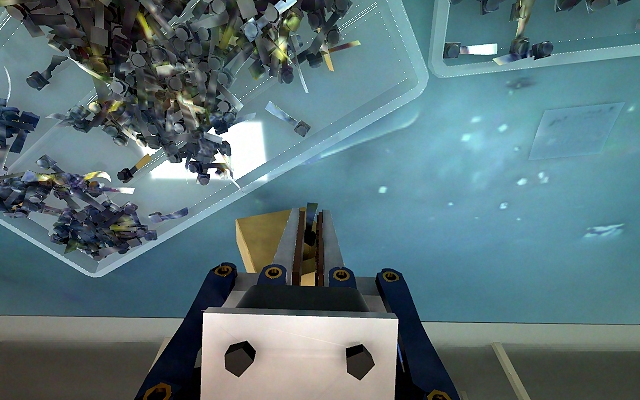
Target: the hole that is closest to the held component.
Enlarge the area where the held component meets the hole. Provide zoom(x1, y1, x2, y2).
zoom(260, 180, 360, 280)
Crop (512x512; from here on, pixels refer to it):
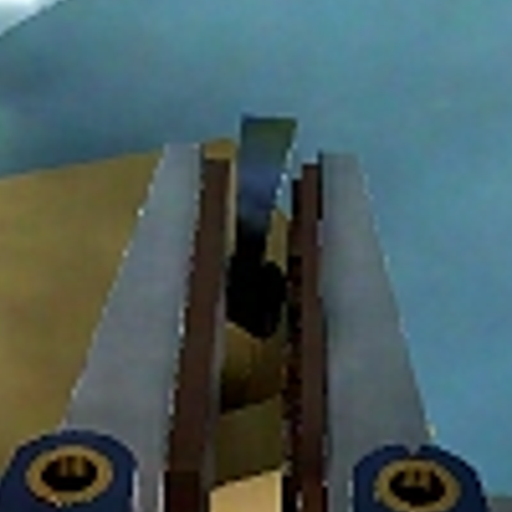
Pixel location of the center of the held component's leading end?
(251, 317)
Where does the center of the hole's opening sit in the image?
(231, 367)
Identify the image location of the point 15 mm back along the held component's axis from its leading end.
(269, 214)
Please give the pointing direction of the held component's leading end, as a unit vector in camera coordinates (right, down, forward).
[-0.15, 0.84, 0.52]
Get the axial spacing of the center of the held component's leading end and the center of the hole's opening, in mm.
9.5
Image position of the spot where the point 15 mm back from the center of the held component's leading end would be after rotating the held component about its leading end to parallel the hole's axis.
(266, 218)
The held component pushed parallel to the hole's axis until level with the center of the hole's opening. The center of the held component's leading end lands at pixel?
(242, 374)
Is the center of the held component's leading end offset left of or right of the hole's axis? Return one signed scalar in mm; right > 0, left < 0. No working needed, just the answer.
1.5
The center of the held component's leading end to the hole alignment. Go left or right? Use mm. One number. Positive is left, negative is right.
1.5
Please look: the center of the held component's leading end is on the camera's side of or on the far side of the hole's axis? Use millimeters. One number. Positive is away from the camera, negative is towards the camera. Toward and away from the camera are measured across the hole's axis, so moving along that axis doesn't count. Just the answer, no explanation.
-0.9
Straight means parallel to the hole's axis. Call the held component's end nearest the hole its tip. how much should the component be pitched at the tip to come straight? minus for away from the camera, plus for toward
-3°
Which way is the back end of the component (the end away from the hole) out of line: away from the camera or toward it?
Away from the camera
